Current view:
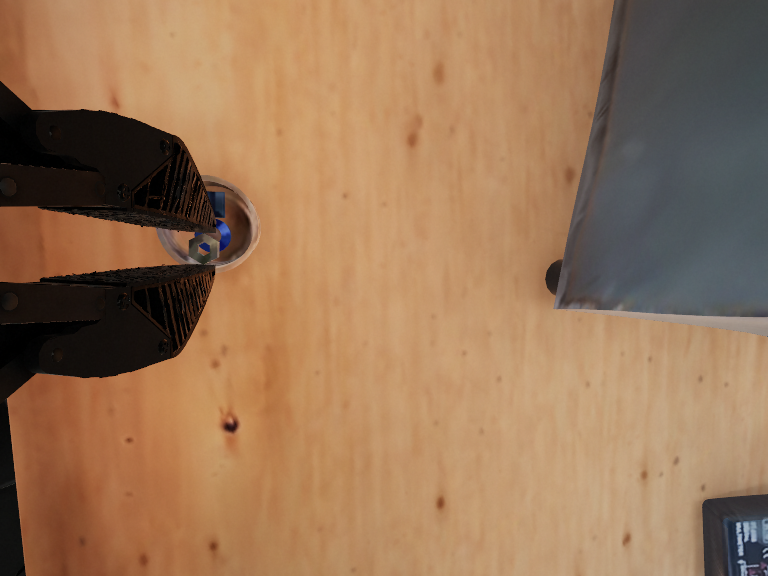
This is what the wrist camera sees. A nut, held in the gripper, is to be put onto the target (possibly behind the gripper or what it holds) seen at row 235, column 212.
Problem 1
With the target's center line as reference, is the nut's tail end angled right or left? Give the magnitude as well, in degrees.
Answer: left, 1°
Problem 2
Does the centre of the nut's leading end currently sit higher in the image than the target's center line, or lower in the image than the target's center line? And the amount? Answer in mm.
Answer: lower, 6 mm
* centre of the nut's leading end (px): [205, 248]
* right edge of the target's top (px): [230, 235]
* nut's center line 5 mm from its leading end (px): [203, 248]
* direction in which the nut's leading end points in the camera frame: [-0.19, -0.08, 0.98]
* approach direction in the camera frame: [-0.20, -0.09, 0.98]
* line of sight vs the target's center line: 9°
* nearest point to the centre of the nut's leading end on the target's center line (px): [203, 234]
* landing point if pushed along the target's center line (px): [213, 248]
